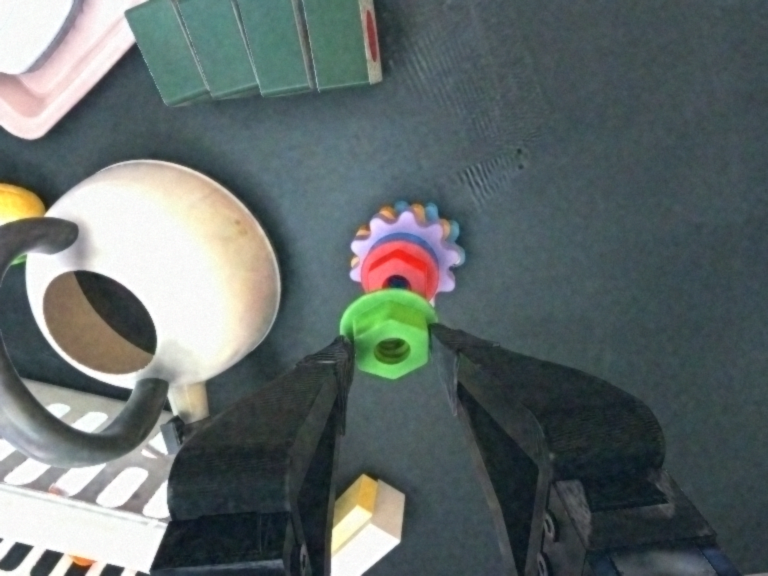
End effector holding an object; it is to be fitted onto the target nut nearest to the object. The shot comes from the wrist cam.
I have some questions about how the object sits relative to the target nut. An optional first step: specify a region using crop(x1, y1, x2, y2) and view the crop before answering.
crop(260, 200, 450, 390)
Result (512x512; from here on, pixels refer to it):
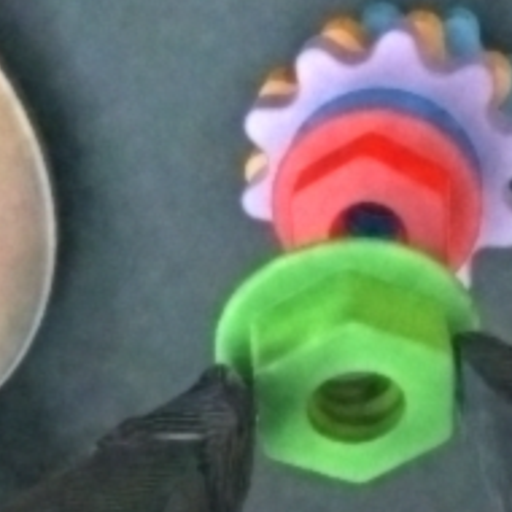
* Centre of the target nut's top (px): (368, 239)
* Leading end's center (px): (347, 339)
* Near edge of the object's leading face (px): (377, 233)
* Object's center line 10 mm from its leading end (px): (354, 391)
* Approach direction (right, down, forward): [0.13, -0.42, 0.90]
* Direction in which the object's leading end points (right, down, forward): [-0.08, -0.59, 0.81]
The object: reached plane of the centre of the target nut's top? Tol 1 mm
No
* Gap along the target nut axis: 30.4 mm
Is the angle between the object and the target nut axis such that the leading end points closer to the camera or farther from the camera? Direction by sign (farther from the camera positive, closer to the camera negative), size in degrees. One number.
-8
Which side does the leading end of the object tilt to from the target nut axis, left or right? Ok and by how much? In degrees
14° left
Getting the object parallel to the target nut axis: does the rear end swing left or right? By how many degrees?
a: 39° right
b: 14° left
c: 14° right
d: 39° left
b
